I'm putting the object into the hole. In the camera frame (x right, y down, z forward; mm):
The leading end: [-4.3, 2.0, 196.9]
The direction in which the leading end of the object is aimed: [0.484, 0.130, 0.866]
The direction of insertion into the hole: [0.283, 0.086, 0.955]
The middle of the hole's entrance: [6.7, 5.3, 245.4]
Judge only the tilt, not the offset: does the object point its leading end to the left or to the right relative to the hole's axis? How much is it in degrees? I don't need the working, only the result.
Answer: right, 13 degrees

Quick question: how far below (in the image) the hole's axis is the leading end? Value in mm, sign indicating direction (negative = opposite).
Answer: +1.1

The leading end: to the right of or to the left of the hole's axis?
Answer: right

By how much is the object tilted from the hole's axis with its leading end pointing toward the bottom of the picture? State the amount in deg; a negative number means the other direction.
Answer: +3
